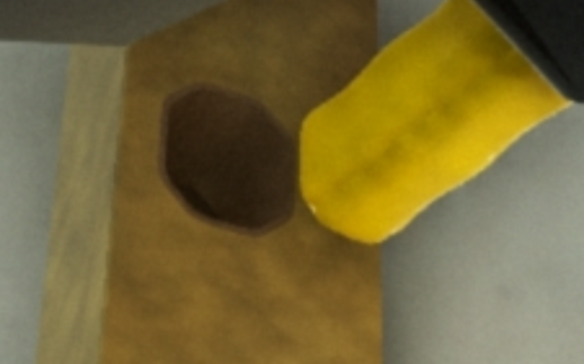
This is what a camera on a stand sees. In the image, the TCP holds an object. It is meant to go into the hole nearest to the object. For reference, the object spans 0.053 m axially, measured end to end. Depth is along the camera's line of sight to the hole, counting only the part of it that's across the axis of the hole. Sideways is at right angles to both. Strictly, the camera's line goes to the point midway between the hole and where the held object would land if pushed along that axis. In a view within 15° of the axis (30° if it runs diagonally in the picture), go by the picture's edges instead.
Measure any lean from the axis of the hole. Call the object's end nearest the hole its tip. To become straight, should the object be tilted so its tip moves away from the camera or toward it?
It should be tilted so its tip moves away from the camera.
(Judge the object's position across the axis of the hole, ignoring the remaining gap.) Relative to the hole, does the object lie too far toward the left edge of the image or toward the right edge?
It lies too far toward the right edge.
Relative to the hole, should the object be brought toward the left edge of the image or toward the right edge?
It should be brought toward the left edge.
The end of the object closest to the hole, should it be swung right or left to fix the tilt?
It should be swung right.
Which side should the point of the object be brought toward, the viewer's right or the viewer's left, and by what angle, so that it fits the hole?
The viewer's right, 7°
